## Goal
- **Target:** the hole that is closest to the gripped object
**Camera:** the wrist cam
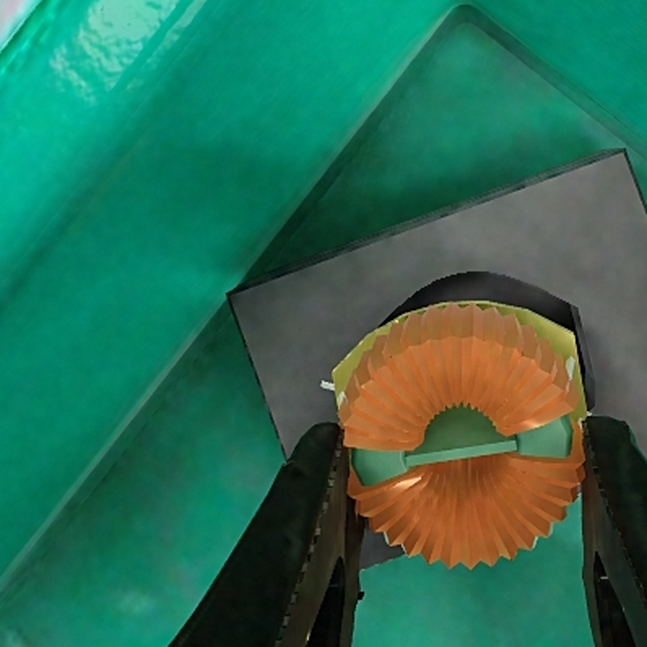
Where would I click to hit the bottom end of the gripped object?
(458, 402)
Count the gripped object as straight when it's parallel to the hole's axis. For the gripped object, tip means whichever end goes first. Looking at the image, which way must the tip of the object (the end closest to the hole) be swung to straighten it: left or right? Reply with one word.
left
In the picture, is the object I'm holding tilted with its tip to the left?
No
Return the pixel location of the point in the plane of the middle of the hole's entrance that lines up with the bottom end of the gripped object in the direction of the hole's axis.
(457, 376)
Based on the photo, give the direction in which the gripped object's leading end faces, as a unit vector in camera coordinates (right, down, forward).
[0.05, -0.08, 1.00]
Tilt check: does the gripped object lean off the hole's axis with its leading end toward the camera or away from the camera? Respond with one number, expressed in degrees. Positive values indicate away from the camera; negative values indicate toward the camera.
-5.0
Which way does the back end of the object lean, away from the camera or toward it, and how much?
Away from the camera, 5.0 degrees.
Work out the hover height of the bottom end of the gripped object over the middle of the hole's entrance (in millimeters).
13 mm
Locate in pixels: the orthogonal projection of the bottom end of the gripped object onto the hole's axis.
(481, 401)
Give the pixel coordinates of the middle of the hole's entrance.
(478, 374)
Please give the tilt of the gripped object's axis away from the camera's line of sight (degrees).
22.2 deg
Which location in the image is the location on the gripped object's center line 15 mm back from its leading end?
(457, 453)
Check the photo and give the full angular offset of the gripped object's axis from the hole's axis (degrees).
5.3 deg
